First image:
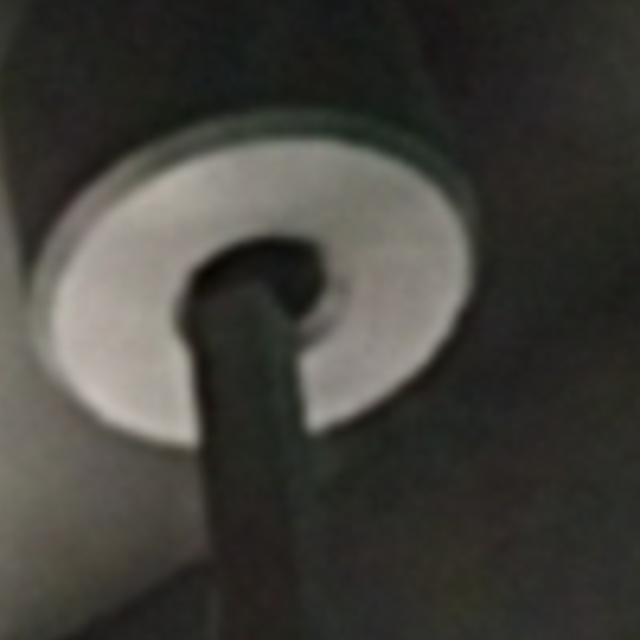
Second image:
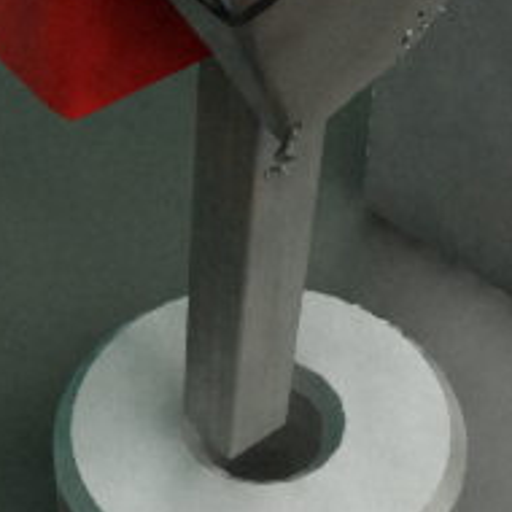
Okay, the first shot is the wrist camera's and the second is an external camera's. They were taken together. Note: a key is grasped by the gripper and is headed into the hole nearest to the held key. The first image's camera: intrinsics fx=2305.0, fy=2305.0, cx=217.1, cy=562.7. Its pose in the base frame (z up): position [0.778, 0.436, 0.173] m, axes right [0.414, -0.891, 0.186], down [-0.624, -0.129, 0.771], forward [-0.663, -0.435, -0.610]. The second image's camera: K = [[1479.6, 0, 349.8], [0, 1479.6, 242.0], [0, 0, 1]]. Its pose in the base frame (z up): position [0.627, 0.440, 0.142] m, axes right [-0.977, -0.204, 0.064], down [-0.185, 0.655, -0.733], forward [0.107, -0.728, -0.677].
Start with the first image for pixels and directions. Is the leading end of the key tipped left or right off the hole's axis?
right

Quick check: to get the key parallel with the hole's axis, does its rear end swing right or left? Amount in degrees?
right, 6°

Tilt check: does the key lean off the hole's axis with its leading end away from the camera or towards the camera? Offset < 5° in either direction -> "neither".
neither

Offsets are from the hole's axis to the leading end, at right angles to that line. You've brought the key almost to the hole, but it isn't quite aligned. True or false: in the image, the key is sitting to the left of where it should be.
True

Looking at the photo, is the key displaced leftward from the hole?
Yes

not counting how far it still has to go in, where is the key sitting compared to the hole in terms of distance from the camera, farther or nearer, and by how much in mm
nearer, 4.2 mm
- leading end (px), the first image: (238, 313)
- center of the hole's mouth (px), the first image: (261, 303)
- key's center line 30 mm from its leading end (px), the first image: (269, 572)
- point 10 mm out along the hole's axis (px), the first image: (283, 379)
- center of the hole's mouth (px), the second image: (262, 418)
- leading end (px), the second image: (234, 417)
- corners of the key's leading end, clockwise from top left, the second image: (179, 412), (240, 373), (289, 423), (228, 464)
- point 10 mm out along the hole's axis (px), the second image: (265, 354)
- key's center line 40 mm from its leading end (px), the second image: (259, 138)
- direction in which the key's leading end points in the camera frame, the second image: [-0.11, 0.66, 0.74]
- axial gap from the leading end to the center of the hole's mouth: 4.4 mm
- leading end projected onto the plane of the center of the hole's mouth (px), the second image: (233, 445)
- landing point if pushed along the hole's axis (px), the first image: (229, 280)

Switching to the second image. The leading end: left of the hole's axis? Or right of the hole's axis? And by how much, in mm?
left, 2.9 mm

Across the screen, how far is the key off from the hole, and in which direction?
2.9 mm to the left
